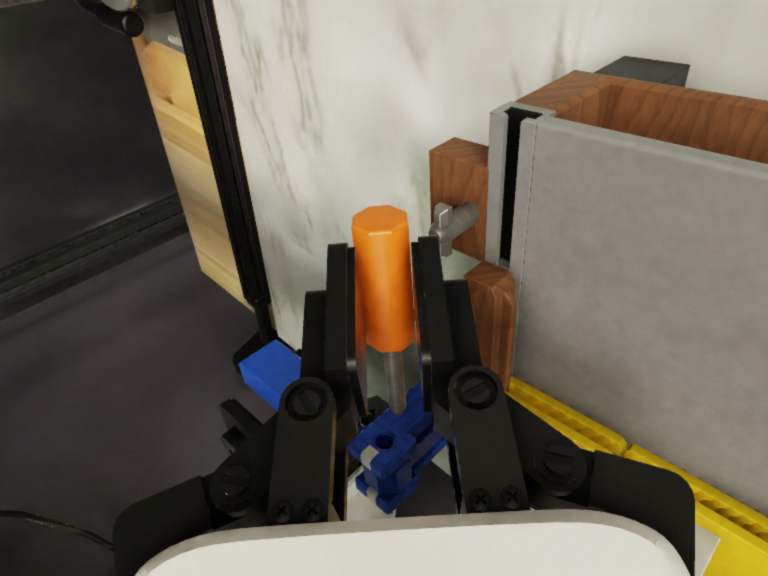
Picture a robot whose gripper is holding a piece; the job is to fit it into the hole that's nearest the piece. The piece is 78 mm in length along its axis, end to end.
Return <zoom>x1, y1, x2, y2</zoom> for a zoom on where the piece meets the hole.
<zoom>340, 330, 470, 460</zoom>
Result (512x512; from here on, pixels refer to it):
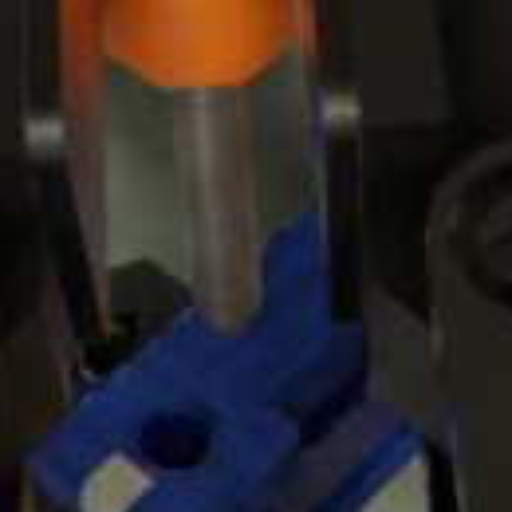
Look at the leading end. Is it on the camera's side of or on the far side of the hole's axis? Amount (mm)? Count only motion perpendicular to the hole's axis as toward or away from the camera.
1.6 mm to the camera's side
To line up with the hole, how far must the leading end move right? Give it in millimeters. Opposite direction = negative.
-6.1
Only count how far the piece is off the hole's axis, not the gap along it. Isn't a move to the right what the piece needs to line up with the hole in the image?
No
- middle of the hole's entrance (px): [173, 433]
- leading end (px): [230, 325]
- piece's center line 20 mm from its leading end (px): [214, 166]
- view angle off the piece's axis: 41°
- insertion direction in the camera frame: [0.07, 0.79, 0.61]
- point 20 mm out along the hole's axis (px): [157, 292]
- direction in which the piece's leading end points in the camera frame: [0.08, 0.80, 0.60]
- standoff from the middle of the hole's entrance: 16.5 mm
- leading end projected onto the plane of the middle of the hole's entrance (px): [239, 440]
